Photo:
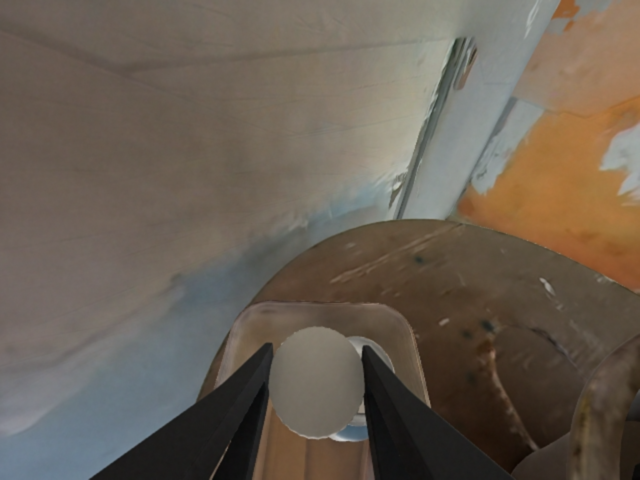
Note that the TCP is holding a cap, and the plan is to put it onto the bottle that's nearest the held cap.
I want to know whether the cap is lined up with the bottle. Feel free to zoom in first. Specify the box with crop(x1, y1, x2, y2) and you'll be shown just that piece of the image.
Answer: crop(200, 180, 500, 480)
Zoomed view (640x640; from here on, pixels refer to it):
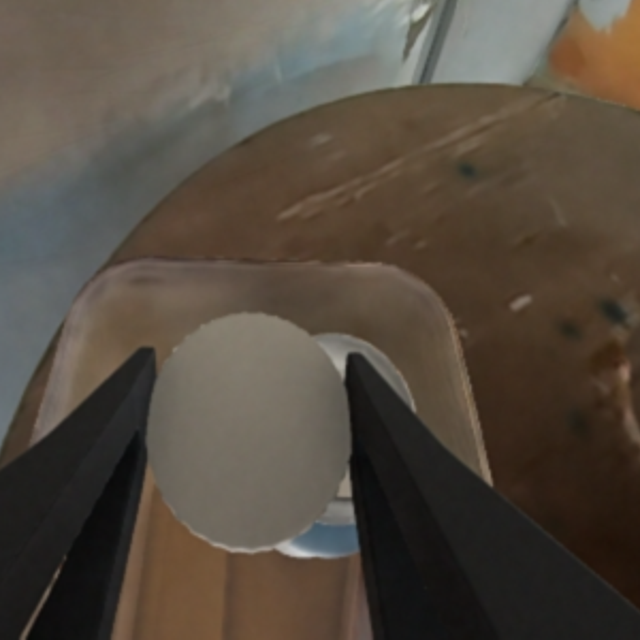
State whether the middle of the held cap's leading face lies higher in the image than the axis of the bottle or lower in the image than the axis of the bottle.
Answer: Lower
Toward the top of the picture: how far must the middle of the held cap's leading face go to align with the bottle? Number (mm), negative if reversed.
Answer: 4.1
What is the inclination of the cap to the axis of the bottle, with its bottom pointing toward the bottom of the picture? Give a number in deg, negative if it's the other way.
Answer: 0
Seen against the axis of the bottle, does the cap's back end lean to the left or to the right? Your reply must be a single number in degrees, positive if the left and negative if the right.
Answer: 0
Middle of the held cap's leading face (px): [249, 428]
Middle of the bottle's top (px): [340, 410]
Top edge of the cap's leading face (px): [250, 332]
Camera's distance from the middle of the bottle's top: 13.0 cm
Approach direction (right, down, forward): [0.00, 0.67, 0.74]
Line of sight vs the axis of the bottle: 15 degrees
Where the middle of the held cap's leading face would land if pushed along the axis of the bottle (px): [249, 431]
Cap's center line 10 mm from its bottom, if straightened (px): [249, 418]
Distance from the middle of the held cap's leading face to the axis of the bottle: 20.9 mm
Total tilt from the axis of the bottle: 0 degrees
